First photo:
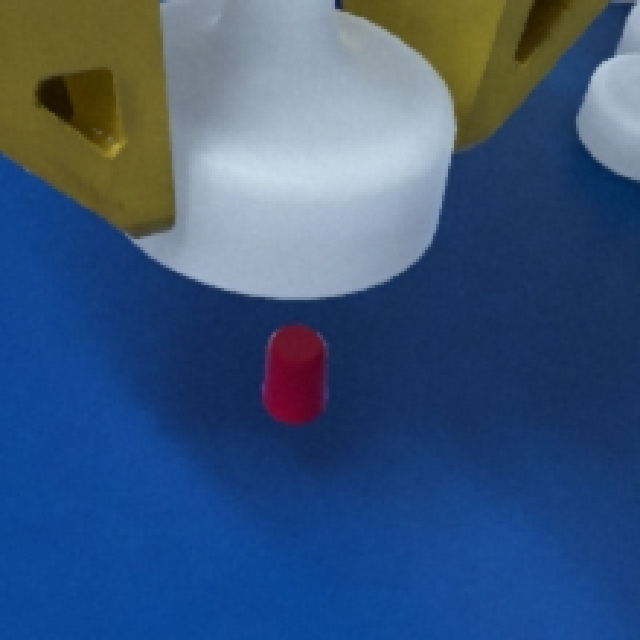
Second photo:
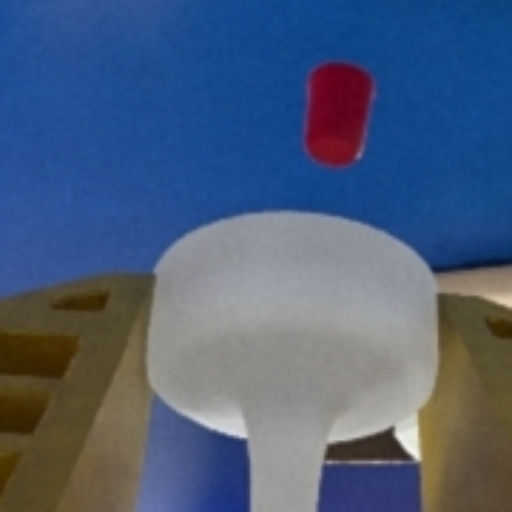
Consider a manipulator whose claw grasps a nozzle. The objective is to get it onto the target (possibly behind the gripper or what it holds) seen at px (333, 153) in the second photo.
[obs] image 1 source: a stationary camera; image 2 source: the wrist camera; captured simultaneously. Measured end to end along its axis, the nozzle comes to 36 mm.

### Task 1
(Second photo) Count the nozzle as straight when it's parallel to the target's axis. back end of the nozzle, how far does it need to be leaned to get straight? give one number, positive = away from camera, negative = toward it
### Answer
+5°

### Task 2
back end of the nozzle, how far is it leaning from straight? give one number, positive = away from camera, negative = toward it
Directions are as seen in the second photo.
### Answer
-5°

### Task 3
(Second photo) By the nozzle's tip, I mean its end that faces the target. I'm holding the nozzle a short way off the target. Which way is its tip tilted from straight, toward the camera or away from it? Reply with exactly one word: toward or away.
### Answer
away

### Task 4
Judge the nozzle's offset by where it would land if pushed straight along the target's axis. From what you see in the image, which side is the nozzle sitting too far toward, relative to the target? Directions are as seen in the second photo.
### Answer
The left

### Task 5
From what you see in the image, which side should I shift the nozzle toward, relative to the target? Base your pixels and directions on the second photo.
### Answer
The right

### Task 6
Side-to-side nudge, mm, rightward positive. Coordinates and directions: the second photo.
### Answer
2.3 mm

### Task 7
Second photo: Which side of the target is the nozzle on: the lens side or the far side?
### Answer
the lens side

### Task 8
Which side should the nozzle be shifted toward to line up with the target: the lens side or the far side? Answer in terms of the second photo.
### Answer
the far side

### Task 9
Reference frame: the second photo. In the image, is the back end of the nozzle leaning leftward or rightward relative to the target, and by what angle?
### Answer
Rightward, 4°

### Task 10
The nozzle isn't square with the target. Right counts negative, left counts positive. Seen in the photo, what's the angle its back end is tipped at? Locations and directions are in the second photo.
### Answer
-4°
